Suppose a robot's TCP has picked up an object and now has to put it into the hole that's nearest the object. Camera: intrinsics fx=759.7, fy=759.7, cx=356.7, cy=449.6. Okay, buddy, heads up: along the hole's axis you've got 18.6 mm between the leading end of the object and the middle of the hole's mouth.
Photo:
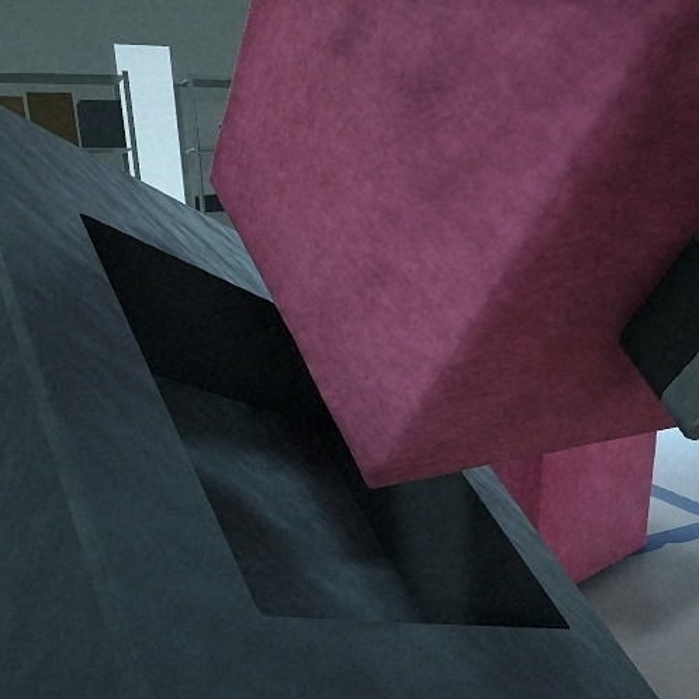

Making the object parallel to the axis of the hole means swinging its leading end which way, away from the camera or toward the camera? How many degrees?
Toward, 27°

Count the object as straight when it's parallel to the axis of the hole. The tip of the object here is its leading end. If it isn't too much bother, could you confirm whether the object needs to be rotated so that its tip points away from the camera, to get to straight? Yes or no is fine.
No

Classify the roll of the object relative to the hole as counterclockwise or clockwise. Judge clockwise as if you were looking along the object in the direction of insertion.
Counterclockwise

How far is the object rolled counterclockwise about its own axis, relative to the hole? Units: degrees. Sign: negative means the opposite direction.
3

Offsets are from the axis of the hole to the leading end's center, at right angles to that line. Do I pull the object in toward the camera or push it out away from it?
Pull it in toward the camera, 23 mm.

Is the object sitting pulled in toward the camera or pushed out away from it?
Pushed out away from the camera, 23 mm.

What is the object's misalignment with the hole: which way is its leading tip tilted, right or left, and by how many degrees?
Right, 10 degrees

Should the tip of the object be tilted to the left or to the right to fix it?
The tip should be tilted to the left.

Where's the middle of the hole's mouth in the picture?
(341, 434)

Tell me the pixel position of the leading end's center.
(447, 306)

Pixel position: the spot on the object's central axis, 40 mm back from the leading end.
(595, 59)

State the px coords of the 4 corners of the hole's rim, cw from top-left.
(78, 211), (376, 350), (571, 628), (261, 625)

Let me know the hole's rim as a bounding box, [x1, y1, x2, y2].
[78, 211, 571, 628]

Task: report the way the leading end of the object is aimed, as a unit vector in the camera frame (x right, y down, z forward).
[-0.34, 0.58, 0.74]

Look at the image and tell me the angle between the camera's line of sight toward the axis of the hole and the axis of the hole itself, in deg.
68°

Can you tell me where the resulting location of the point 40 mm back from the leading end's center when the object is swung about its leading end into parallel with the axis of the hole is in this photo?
(650, 88)

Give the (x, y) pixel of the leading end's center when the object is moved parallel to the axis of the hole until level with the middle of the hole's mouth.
(369, 390)

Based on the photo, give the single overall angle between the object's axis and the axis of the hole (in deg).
28°
